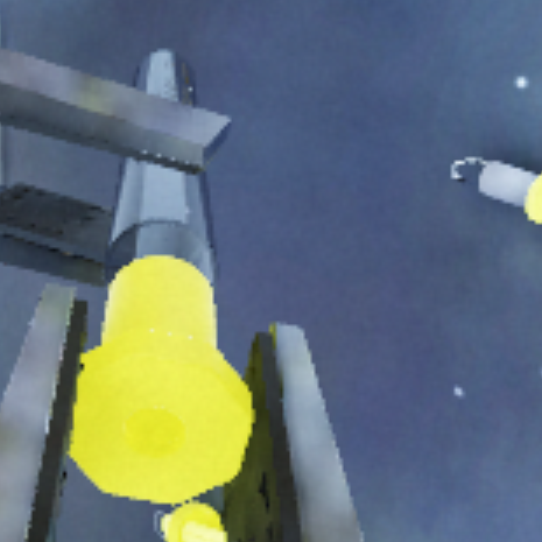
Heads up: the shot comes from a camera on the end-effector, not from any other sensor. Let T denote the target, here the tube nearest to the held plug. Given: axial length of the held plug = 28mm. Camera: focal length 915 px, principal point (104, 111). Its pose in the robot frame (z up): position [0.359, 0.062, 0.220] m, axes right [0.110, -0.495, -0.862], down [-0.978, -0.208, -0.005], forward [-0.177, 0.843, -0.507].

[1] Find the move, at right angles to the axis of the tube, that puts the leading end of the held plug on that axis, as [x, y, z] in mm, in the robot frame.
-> [0.0, 0.0, 0.0]
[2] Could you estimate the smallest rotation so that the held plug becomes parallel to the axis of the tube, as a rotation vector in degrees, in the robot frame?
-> [0, 5, 8]
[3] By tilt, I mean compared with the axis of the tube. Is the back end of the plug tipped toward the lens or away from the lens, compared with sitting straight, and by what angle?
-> Away from the lens, 9°
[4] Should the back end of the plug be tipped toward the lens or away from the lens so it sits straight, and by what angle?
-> Toward the lens, 9°
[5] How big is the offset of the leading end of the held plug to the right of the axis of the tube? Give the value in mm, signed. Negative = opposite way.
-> 0
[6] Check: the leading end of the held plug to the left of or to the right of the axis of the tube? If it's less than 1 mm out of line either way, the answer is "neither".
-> neither
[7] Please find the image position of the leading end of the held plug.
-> (160, 299)
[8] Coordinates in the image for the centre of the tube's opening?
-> (160, 273)
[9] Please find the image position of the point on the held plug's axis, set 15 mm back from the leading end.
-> (157, 363)
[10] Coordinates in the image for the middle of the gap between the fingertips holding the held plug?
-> (157, 383)
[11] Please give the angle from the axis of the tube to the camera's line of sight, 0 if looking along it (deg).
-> 25 deg
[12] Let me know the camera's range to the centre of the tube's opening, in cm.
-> 15.2 cm
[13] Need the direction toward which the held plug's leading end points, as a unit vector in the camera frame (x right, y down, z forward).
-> [0.08, -0.40, 0.91]
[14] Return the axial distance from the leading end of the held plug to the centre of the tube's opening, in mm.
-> 9 mm
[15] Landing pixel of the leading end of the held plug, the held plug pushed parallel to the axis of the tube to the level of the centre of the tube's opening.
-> (161, 273)
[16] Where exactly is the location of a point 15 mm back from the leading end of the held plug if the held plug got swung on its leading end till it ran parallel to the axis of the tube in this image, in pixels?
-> (160, 348)
